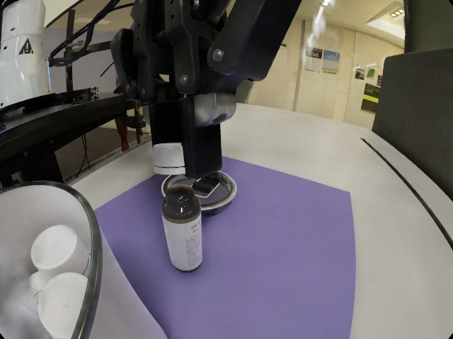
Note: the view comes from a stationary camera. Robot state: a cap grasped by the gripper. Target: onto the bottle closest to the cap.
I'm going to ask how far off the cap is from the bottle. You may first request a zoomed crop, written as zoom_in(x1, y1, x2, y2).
zoom_in(120, 120, 230, 230)
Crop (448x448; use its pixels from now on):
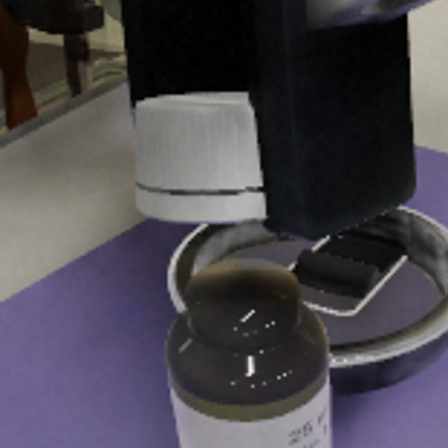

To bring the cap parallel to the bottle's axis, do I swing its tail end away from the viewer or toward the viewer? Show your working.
If it were straight, the cap would be seen about 62° from end-on
It's seen about 78° from end-on
Its tail end leans 78 - 62 = 16° away from the viewer, so its bottom points toward the viewer
So: toward

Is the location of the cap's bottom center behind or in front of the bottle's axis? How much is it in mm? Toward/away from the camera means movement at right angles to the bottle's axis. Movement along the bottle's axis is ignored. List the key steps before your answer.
Bottom at [222, 204], bottle at [242, 288]
Gap along the axis ≈ 14.7 mm
Pushed straight on, it lands at [229, 299]
Its miss has a component of 10.6 px toward the viewer
Scale that way ≈ 4.09 px/mm
Offset = 10.6 / 4.09 = 2.6 mm
So: in front, 2.6 mm

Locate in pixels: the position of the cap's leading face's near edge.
[223, 224]

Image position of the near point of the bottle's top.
[245, 322]

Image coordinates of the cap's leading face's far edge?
[221, 188]

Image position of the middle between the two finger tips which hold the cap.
[275, 200]

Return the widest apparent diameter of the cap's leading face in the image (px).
170 px

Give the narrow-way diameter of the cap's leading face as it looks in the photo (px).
36 px

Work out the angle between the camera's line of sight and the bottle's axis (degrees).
56°

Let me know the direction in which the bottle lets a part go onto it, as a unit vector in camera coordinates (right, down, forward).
[-0.07, 0.89, 0.46]

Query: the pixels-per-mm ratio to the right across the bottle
7.2

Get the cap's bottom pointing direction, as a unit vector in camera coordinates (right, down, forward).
[-0.01, 0.98, 0.21]

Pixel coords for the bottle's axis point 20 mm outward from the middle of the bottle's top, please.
[234, 157]

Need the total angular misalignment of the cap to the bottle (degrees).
16°
